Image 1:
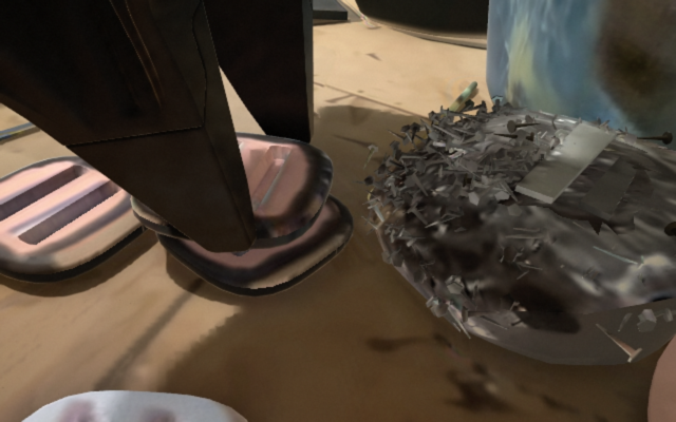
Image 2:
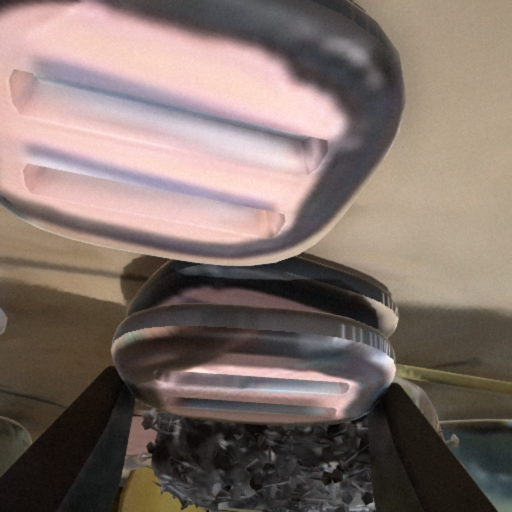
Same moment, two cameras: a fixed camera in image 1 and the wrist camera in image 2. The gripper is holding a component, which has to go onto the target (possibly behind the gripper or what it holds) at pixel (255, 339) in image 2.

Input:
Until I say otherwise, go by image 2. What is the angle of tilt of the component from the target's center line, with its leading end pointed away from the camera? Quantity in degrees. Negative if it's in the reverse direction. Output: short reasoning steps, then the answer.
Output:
Leading end at (253, 356)
10 mm back along its center line: (249, 414)
If it were straight, that would be at (250, 415)
The difference has a component of 0.4 px closer to the camera
At about 1.43 px/mm, that's 0.4 / 1.43 = 0.3 mm
Its tail end leans asin(0.3 / 10) = 2° that way, so its leading end points farther from the camera
=> 2

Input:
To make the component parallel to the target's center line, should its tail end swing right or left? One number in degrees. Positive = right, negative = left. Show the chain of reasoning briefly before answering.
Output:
Leading end at (253, 356)
10 mm back along its center line: (249, 414)
If it were straight, that would be at (250, 415)
The difference has a component of 0.5 px left
At about 6.07 px/mm, that's 0.5 / 6.07 = 0.1 mm
Its tail end leans asin(0.1 / 10) = 1° that way, so its leading end points right
=> 1

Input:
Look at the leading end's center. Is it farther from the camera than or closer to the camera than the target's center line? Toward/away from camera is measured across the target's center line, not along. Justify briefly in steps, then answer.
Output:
Image 2: leading end at (253, 356), target at (255, 339)
Image 1: leading end at (238, 193), target at (256, 212)
Let g be the gap along the axis, d the offset away from image 2's camera, and s the offset to the right in image 2
s ≈ 0.0 mm
In image 2 it looks 3.0 mm out along the axis: 0.94 g + 0.35 d = 3.0
In image 1 it looks -4.2 mm across the axis (right is positive): 0.94 d + 0.35 s = -4.2
Solving: g = 4.9 mm, d = -4.5 mm
=> Closer
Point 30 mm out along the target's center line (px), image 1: (253, 106)
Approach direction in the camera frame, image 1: [-0.07, 0.81, 0.59]
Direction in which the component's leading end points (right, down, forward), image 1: [-0.04, 0.81, 0.59]
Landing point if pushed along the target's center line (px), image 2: (255, 330)
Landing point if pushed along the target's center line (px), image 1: (239, 209)
